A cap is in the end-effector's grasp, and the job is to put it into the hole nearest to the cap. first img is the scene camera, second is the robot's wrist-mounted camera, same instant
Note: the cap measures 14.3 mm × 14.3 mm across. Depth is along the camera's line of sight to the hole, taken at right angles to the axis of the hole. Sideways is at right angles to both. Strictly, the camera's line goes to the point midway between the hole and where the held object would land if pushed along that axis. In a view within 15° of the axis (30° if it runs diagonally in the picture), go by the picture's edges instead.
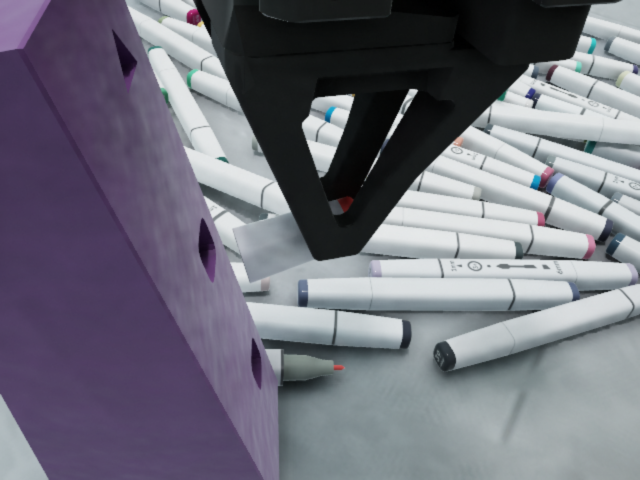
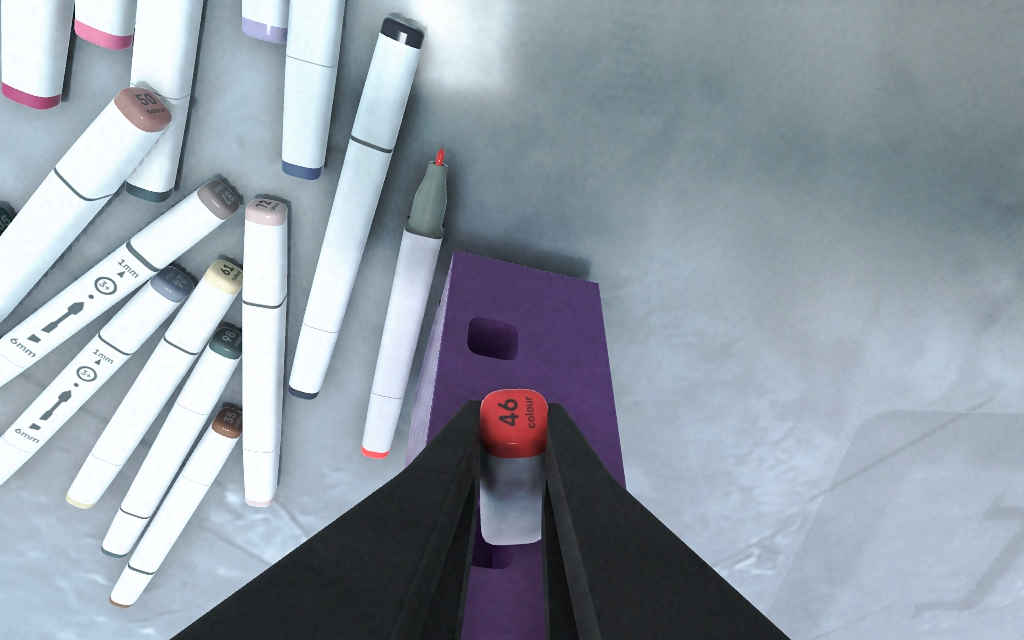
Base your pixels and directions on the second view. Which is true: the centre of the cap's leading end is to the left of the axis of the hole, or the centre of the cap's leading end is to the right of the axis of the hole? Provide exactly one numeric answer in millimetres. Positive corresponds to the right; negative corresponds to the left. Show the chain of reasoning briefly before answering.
Leading end at (511, 514), hole at (482, 532)
Gap along the axis ≈ 10.4 mm
Pushed straight in, it lands at (500, 534)
Its miss has a component of 16.4 px to the right
Scale that way ≈ 4.21 px/mm
Offset = 16.4 / 4.21 = 3.9 mm
Final answer: +3.9

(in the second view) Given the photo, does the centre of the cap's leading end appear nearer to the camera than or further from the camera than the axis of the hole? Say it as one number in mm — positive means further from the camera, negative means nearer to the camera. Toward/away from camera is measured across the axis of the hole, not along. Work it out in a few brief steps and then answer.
The second view: leading end at (511, 514), hole at (482, 532)
The first view: leading end at (240, 256), hole at (207, 250)
Let g be the gap along the axis, d the offset away from the second view's camera, and s the offset to the right in the second view
s ≈ 3.9 mm
In the second view it looks 6.6 mm out along the axis: 0.46 g + 0.89 d - 0.03 s = 6.6
In the first view it looks 9.3 mm out along the axis: 0.97 g + 0.08 d - 0.24 s = 9.3
Solving: g = 10.4 mm, d = 2.2 mm
Final answer: +2.2

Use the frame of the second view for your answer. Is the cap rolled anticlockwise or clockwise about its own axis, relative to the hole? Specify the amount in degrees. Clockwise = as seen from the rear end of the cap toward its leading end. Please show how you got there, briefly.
Across its leading end, its midline runs from (480, 516) to (542, 513)
Matched to the hole, that would run from (480, 514) to (542, 515)
So it's rolled about 5° anticlockwise
Final answer: 5° anticlockwise

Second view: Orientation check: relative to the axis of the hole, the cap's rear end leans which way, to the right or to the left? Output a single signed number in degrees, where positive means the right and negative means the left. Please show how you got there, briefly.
Leading end at (511, 514)
30 mm back along its center line: (514, 436)
If it were straight, that would be at (553, 445)
The difference has a component of 38.3 px to the left
At about 5.21 px/mm, that's 38.3 / 5.21 = 7.4 mm
Its rear end leans asin(7.4 / 30) = 14° that way, so its leading end points to the right
Final answer: -14

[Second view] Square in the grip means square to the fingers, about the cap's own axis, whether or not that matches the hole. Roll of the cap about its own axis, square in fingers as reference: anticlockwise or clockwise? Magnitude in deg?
6° anticlockwise

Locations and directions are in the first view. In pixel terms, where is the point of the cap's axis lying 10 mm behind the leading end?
(272, 245)

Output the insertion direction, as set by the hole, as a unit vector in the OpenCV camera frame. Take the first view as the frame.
[-0.99, 0.16, 0.07]

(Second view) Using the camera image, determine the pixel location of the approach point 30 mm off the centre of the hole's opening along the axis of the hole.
(516, 469)

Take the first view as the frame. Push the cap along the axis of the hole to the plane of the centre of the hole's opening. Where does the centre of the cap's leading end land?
(206, 261)

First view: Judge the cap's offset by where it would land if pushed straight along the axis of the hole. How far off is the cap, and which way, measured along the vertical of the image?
3.3 mm toward the bottom

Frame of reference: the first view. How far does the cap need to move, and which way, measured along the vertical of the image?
3.3 mm toward the top

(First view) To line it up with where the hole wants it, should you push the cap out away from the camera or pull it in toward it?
Push out
